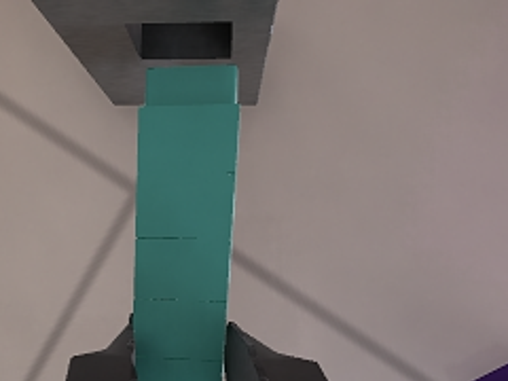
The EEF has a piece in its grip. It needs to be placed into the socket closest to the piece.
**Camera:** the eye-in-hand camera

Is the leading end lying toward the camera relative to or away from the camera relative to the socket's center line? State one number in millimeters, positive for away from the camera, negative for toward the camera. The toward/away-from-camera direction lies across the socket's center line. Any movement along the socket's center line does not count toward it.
-9
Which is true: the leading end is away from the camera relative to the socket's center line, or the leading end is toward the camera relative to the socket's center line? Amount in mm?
9 mm toward
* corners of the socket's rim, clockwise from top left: (123,23), (232,21), (231,58), (140,59)
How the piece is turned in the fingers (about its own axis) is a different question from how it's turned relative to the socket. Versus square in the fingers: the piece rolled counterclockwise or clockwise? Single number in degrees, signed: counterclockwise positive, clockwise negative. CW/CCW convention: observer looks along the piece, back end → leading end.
10
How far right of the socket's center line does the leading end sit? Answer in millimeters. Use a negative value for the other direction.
3
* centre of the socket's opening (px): (181,42)
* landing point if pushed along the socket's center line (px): (197,27)
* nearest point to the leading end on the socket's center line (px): (179,92)
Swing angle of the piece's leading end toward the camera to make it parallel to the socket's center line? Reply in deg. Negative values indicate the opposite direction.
3
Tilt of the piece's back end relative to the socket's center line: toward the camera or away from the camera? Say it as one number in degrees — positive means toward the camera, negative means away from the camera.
3
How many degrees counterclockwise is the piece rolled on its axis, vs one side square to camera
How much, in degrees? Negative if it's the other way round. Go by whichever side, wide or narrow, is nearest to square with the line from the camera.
6
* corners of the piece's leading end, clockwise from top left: (145,67), (237,63), (237,94), (158,96)
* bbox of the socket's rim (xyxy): [123, 21, 232, 59]
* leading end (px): (194,81)
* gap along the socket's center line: 10 mm
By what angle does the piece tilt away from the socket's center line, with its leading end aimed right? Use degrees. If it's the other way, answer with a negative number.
-1
